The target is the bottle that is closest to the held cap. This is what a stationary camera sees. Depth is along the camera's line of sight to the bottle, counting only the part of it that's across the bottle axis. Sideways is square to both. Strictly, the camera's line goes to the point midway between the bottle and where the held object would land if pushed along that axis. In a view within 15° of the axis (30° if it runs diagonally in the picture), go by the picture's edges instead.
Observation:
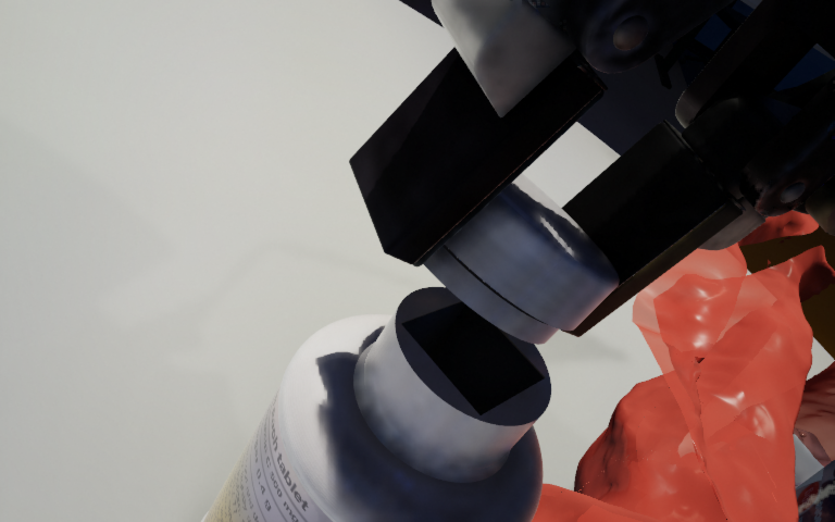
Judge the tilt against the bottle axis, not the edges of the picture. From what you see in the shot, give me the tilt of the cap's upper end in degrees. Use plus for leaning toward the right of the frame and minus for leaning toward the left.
6.5°

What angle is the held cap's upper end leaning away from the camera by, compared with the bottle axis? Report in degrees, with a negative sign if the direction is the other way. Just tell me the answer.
16.3

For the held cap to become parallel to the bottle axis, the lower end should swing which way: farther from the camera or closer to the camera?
farther

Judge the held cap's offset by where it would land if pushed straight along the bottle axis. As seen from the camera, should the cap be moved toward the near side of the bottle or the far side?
near

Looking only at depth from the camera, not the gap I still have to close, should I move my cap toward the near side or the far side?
Toward the near side.

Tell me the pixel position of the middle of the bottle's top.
(475, 351)

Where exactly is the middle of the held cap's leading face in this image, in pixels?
(470, 267)

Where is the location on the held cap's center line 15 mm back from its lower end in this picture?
(529, 202)

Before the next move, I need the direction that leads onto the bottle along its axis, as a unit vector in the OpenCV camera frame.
[-0.45, 0.71, 0.54]

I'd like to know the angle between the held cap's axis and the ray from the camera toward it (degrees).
75.0°

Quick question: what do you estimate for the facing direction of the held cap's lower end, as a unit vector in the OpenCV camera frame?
[-0.63, 0.72, 0.30]

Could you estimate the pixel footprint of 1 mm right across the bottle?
5.6

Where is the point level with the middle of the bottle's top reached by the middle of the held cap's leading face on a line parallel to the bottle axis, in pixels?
(437, 315)

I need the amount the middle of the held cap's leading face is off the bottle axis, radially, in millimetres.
9.6 mm
